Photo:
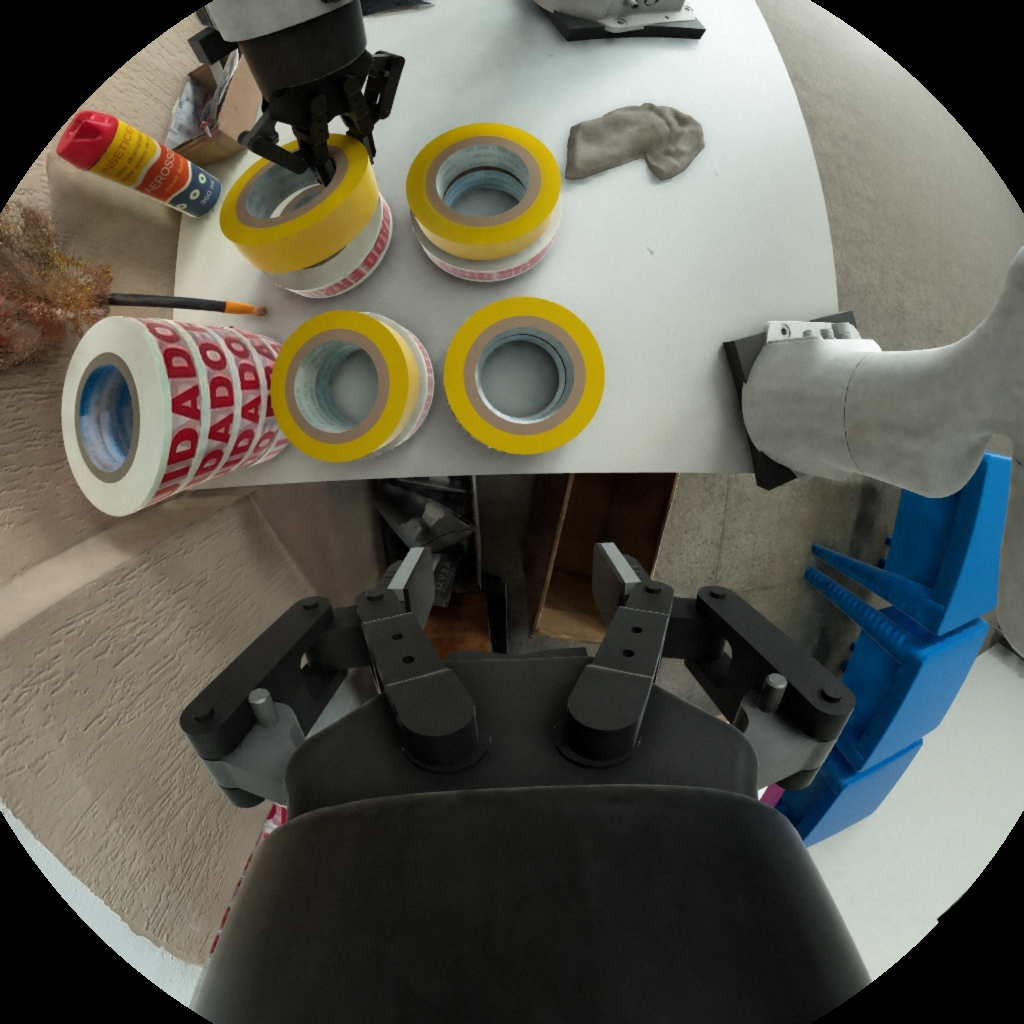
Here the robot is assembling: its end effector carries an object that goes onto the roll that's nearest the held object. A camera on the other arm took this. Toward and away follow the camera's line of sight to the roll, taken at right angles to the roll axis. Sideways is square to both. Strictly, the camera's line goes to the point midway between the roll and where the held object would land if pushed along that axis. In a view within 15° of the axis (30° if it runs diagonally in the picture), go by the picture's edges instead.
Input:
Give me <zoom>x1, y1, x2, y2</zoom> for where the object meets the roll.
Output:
<zoom>150, 80, 450, 380</zoom>
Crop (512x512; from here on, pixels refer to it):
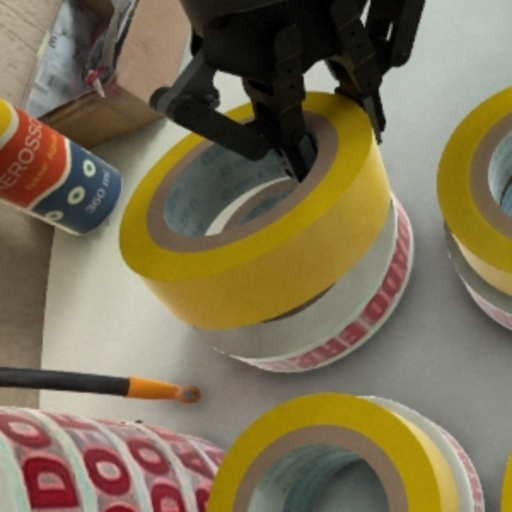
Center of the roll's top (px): (280, 246)
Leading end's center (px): (268, 227)
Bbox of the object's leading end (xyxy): [158, 145, 390, 328]
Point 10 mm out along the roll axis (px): (273, 241)
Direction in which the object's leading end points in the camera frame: [-0.06, 0.02, 1.00]
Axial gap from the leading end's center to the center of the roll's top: 50.3 mm
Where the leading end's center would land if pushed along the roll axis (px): (305, 259)

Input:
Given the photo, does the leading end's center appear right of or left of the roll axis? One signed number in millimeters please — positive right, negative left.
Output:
3.7

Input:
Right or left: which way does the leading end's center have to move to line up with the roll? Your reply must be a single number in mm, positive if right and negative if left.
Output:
-3.7

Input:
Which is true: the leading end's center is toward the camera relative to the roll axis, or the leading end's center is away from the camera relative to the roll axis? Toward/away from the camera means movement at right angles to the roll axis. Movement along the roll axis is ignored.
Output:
Toward

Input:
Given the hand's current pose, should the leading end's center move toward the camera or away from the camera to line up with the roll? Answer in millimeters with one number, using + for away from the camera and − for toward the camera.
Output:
20.3

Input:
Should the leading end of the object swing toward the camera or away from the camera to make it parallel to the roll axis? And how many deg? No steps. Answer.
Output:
11° away

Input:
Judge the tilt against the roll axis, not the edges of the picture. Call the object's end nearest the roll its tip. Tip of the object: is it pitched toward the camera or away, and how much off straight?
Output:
Toward, 11°

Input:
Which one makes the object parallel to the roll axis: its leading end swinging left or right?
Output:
Right
